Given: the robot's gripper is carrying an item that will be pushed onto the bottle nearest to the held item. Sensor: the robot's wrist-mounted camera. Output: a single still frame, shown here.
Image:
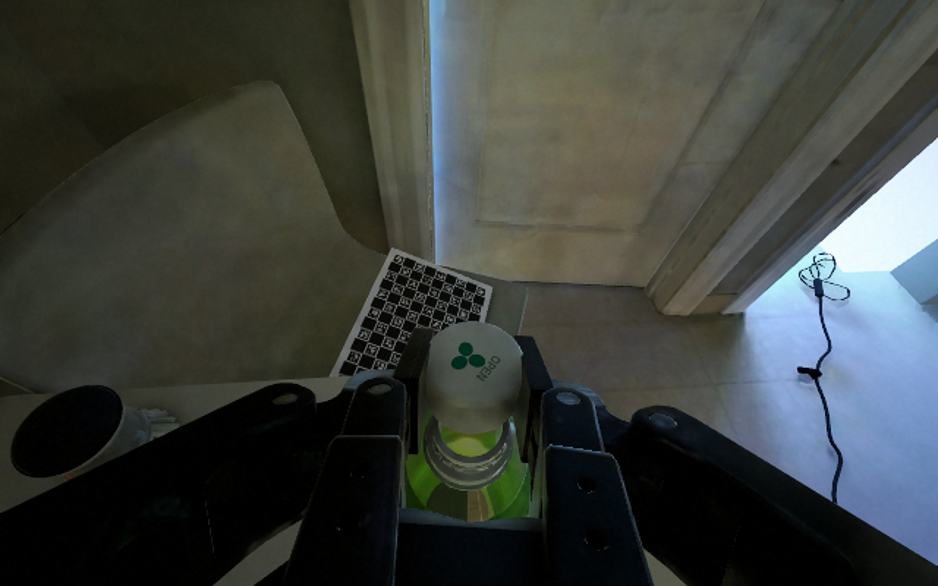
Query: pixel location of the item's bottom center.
(471, 389)
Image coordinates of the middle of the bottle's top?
(471, 422)
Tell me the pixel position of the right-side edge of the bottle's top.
(510, 428)
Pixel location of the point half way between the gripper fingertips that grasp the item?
(472, 359)
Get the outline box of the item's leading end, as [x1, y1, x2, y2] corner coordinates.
[424, 350, 518, 435]
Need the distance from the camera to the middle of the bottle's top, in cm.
13.0 cm
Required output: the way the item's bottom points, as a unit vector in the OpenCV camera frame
[-0.04, 0.68, 0.73]
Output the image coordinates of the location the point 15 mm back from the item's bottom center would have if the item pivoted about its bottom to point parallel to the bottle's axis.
(474, 369)
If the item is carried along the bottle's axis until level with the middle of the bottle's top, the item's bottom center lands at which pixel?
(470, 396)
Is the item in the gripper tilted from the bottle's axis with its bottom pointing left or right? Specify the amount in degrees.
Right, 1.2 degrees
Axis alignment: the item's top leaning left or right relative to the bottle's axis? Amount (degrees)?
Left, 1.2 degrees
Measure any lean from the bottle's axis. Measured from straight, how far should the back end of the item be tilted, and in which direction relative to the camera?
6.1°, toward the camera
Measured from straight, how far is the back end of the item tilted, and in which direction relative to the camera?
6.1°, away from the camera
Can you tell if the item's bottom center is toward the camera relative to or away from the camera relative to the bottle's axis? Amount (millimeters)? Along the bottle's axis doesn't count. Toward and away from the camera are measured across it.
Away, 8.3 mm
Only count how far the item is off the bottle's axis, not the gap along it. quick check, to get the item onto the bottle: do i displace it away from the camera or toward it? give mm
toward the camera, 8.3 mm
